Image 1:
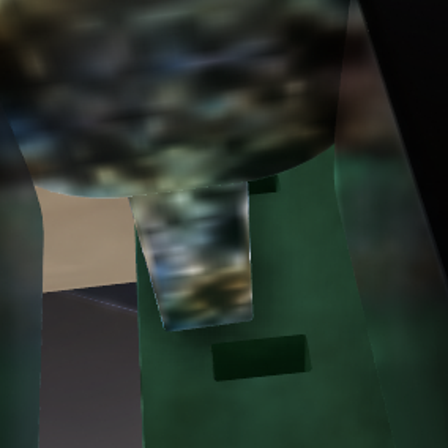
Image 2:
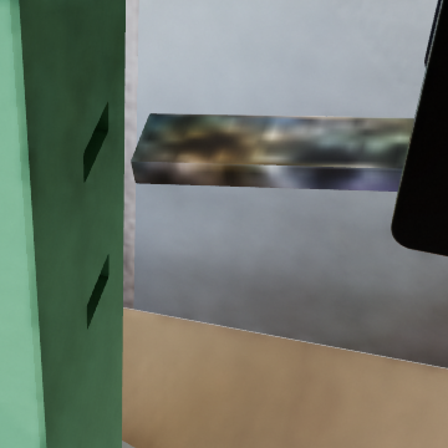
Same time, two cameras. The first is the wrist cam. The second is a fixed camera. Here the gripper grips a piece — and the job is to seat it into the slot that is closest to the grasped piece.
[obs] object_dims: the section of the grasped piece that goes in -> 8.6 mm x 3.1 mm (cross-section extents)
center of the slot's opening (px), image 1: (260, 357)
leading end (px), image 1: (207, 311)
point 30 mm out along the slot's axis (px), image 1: (250, 160)
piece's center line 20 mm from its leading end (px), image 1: (195, 223)
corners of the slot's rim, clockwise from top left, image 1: (210, 344), (305, 333), (312, 371), (213, 381)
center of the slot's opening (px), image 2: (96, 141)
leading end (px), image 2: (142, 148)
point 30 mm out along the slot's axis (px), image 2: (382, 195)
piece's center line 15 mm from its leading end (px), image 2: (278, 151)
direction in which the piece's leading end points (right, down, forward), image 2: [-0.97, -0.08, 0.25]
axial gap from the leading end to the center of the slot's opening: 4 mm
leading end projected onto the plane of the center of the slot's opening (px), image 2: (108, 141)
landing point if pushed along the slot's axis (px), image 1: (209, 331)
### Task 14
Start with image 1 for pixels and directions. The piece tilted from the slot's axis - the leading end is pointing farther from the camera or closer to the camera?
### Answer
farther
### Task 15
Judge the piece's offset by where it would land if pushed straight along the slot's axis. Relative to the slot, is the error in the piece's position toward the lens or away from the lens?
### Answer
Away from the lens
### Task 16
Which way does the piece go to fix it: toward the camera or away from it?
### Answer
Toward the camera, 3 mm.
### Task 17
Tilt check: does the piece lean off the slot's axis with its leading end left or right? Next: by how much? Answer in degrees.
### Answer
0°
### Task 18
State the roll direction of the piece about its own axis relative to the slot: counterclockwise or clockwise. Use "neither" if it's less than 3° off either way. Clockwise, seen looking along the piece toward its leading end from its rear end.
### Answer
neither
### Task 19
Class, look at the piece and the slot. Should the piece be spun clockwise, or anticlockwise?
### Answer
clockwise
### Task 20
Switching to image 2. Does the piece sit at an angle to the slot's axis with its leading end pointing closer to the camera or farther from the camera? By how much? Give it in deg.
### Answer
7° farther
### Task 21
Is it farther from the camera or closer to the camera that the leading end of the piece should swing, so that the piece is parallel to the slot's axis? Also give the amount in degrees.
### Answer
7° closer
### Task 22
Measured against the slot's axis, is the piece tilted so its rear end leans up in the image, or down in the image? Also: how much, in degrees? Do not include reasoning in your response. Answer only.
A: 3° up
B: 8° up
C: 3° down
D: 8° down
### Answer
B
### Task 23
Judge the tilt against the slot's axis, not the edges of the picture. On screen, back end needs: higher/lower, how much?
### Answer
Lower, 8°
